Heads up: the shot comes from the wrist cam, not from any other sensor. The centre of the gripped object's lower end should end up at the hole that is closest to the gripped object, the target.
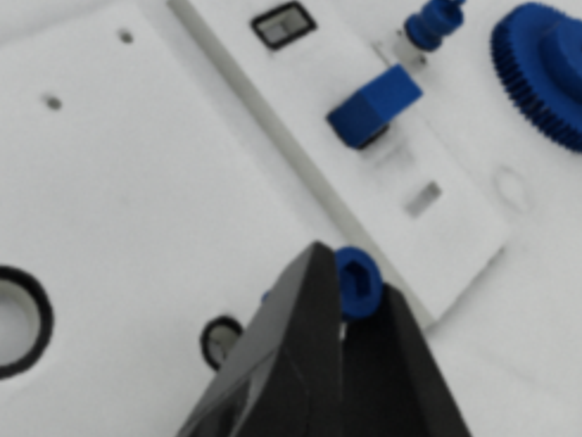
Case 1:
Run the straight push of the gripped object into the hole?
Not yet. Tilt the gripped object's back end 8 degrees toward the top of the picture and 4 degrees to the far side, pivoting on its leading end. Then slide it straight in.
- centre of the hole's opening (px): [225, 345]
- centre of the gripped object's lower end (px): [276, 308]
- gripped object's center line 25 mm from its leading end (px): [346, 284]
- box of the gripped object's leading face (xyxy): [259, 288, 293, 329]
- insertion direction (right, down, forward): [-0.50, 0.55, 0.67]
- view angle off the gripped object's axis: 32 degrees
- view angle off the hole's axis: 32 degrees
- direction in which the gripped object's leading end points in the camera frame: [-0.52, 0.42, 0.74]
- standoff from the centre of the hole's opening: 23 mm
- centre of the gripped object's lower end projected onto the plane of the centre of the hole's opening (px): [225, 343]
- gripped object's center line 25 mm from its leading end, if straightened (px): [343, 263]
